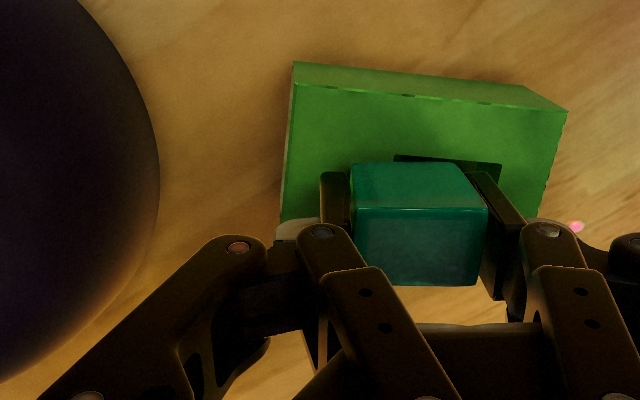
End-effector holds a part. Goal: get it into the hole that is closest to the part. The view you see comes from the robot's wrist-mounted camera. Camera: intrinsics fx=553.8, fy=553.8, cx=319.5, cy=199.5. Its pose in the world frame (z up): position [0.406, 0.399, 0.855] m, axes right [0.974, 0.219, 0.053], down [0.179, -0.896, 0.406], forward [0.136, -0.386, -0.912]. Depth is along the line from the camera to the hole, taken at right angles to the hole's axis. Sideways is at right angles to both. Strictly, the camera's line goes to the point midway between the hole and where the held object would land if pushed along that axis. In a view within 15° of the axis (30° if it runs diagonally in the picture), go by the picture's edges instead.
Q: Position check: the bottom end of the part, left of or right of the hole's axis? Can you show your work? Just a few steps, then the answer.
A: Leading end at (400, 198), hole at (440, 198)
Gap along the axis ≈ 2.6 mm
Pushed straight in, it lands at (399, 194)
Its miss has a component of 34.9 px left
Scale that way ≈ 3.18 px/mm
Offset = 34.9 / 3.18 = 11.0 mm
=> left

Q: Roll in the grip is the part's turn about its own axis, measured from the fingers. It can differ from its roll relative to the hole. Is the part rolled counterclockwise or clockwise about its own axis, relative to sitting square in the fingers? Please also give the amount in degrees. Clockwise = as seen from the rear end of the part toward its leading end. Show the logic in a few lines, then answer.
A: Across its leading end, its midline runs from (348, 197) to (452, 198)
Square in the fingers, that would run from (348, 198) to (452, 198)
So it's rolled about 1° clockwise
=> clockwise, 1°

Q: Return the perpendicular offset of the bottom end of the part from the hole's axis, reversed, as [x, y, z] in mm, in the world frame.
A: [13.4, 1.6, 0.0]

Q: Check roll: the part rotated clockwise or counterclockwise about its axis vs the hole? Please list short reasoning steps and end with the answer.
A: Across its leading end, its midline runs from (348, 197) to (452, 198)
Matched to the hole, that would run from (348, 192) to (451, 203)
So it's rolled about 6° counterclockwise
=> counterclockwise

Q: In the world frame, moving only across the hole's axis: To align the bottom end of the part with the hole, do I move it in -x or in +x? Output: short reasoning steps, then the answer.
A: Move right ≈ 11.0 mm, along [0.74, 0.67, 0.00]
Move away from the camera ≈ 7.9 mm, along [0.67, -0.74, 0.00]
x: 11.0 × 0.74 + 7.9 × 0.67 = 13.4 mm
=> +x

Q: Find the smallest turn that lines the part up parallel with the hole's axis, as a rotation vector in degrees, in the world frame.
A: [-1, 3, 0]

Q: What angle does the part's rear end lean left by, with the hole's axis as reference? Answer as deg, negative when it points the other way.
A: 3

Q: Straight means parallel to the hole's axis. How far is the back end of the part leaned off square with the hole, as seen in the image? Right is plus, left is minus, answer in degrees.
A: -3°

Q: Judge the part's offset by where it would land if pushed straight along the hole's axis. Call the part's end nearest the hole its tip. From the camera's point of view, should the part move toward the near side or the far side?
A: Toward the far side.

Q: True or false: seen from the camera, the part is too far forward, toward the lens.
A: True
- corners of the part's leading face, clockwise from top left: (349, 159), (457, 160), (448, 233), (347, 232)
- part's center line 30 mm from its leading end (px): (416, 244)
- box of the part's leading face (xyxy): [347, 159, 457, 233]
